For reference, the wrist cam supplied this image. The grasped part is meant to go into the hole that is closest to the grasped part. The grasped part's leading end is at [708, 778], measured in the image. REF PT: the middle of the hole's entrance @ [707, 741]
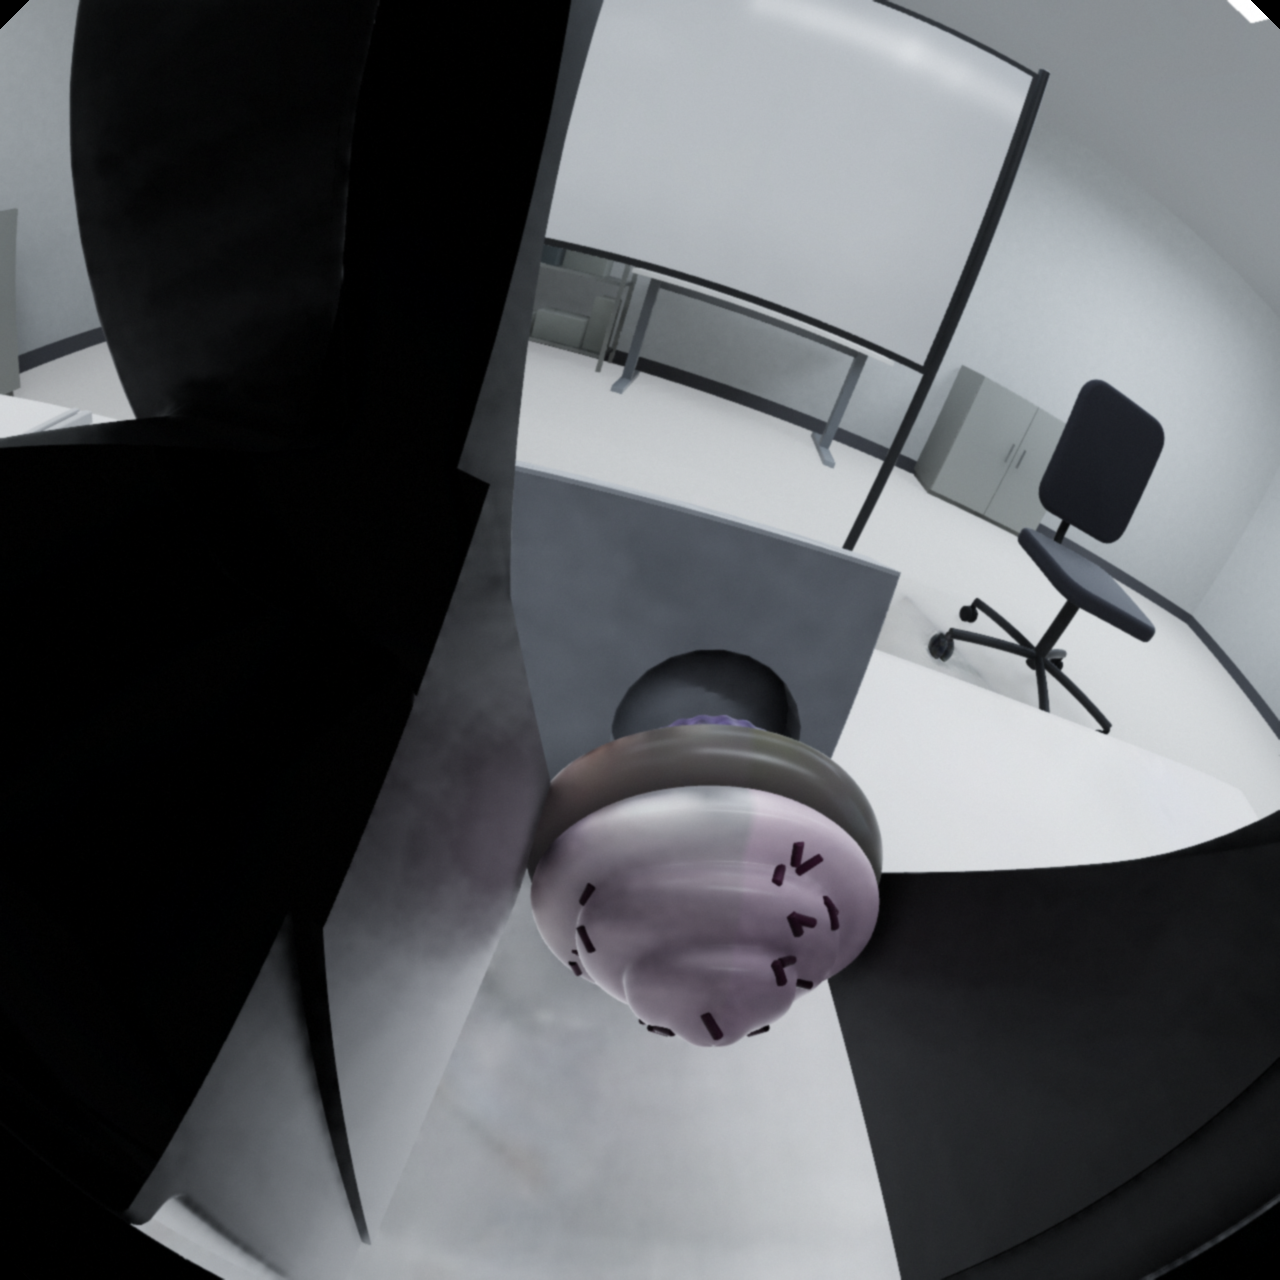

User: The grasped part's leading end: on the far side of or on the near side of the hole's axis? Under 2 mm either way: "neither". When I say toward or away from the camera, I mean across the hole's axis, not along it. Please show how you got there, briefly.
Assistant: Leading end at [708, 778], hole at [707, 741]
Gap along the axis ≈ 19.9 mm
Pushed straight in, it lands at [696, 730]
Its miss has a component of 12.5 px to the near side
Scale that way ≈ 4.15 px/mm
Offset = 12.5 / 4.15 = 3.0 mm
=> near side
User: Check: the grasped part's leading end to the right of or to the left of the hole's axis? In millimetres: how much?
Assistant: left, 1.6 mm
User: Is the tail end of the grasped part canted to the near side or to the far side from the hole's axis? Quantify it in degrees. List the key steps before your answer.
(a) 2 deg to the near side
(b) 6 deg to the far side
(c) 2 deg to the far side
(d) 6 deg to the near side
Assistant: Leading end at [708, 778]
50 mm back along its center line: [713, 1025]
If it were straight, that would be at [760, 992]
The difference has a component of 26.0 px to the far side
At about 4.76 px/mm, that's 26.0 / 4.76 = 5.5 mm
Its tail end leans asin(5.5 / 50) = 6° that way, so its leading end points to the near side
=> b
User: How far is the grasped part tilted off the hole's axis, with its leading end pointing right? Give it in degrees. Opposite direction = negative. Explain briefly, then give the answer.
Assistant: Leading end at [708, 778]
50 mm back along its center line: [713, 1025]
If it were straight, that would be at [760, 992]
The difference has a component of 55.3 px left
At about 8.47 px/mm, that's 55.3 / 8.47 = 6.5 mm
Its tail end leans asin(6.5 / 50) = 7° that way, so its leading end points right
=> 7
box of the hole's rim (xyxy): [610, 649, 800, 820]
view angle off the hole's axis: 28 deg
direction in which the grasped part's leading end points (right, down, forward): [0.07, -0.43, 0.90]
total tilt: 10 deg
